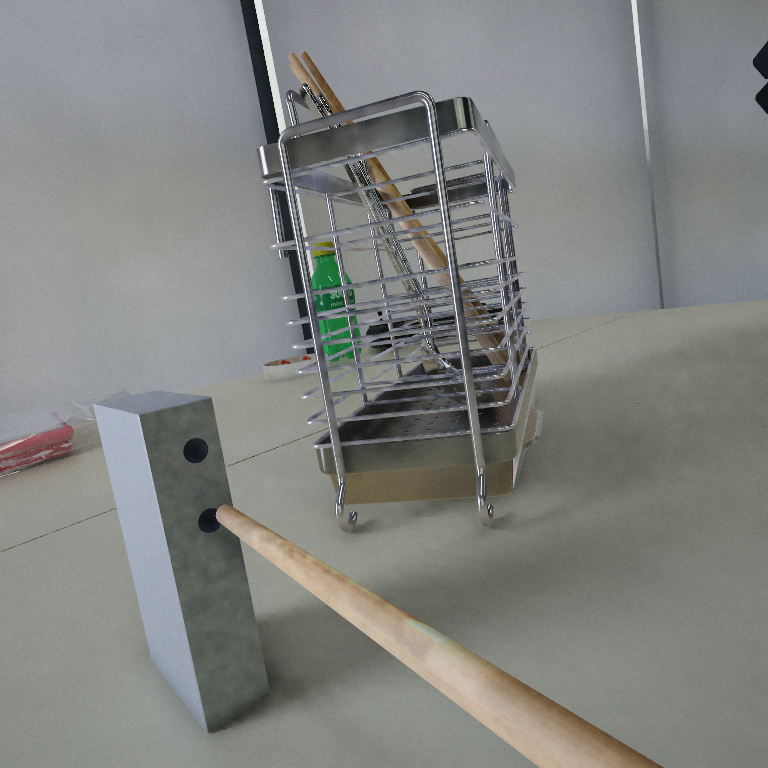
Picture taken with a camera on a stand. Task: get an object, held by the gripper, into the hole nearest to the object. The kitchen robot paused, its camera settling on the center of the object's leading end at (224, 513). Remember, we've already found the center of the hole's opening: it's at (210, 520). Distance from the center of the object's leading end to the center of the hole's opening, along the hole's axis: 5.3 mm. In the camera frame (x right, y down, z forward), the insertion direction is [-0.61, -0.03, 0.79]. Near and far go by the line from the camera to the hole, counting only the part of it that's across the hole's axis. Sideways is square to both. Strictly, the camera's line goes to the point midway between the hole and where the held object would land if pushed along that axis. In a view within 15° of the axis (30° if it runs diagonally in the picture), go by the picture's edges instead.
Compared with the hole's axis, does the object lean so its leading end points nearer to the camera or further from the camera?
Nearer
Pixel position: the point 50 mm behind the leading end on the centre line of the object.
(367, 610)
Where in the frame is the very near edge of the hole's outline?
(200, 515)
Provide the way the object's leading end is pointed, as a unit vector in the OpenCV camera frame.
[-0.65, -0.14, 0.74]
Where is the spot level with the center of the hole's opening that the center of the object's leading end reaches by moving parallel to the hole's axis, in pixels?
(214, 508)
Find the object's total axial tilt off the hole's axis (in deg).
8°
